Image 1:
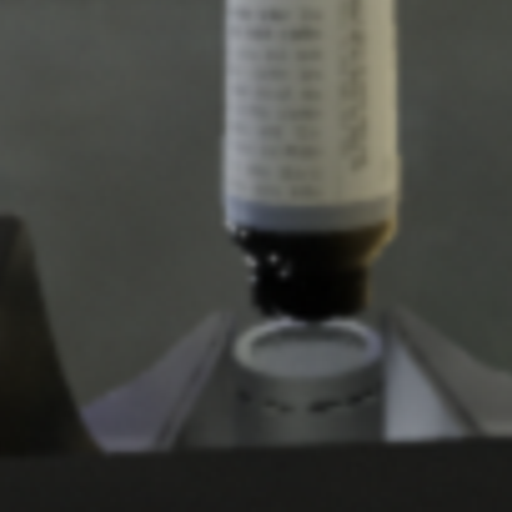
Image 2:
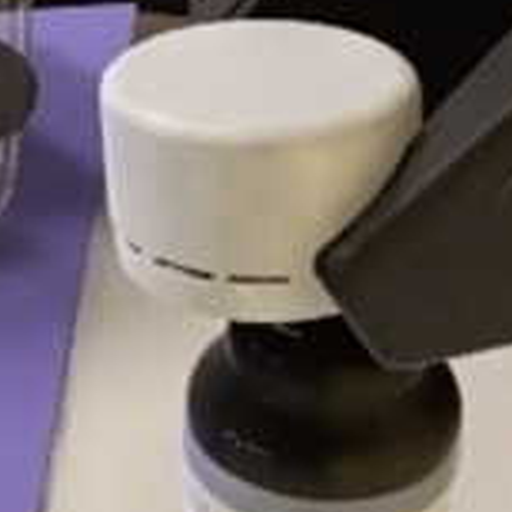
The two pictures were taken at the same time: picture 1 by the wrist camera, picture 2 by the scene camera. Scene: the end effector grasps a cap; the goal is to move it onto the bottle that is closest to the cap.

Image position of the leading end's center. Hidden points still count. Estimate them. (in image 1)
[308, 345]
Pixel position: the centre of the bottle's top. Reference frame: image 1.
[311, 300]
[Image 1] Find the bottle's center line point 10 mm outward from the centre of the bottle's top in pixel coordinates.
[311, 390]
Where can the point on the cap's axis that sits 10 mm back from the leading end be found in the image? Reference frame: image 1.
[309, 432]
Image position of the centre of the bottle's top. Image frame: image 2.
[329, 298]
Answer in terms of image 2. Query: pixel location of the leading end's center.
[263, 242]
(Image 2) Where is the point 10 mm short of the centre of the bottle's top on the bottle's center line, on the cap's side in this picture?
[332, 182]
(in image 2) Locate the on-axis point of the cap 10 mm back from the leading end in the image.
[260, 114]
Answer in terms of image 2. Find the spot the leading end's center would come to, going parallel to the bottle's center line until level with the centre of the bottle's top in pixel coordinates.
[264, 323]
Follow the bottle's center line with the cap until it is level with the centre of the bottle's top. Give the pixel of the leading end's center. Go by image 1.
[308, 286]
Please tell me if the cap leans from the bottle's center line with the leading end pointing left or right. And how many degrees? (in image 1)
0°
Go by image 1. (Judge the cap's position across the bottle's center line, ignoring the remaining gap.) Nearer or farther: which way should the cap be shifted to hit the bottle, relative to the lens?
Nearer
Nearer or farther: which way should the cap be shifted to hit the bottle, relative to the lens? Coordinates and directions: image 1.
Nearer
